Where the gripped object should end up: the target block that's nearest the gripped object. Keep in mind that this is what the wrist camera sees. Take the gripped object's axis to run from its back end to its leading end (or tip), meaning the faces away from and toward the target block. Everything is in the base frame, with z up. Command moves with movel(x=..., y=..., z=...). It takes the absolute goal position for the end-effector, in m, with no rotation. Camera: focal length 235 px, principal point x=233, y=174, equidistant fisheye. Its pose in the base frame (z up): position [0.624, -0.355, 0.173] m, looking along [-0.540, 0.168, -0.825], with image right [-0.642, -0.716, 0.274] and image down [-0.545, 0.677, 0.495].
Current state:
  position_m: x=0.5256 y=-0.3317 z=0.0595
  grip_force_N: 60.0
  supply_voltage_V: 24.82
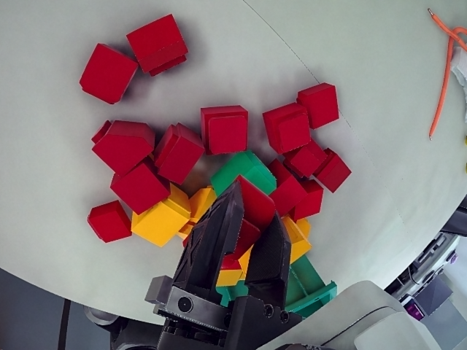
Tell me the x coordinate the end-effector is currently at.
0.5256

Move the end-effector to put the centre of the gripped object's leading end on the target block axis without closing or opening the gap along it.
movel(x=0.5133, y=-0.3523, z=0.0595)
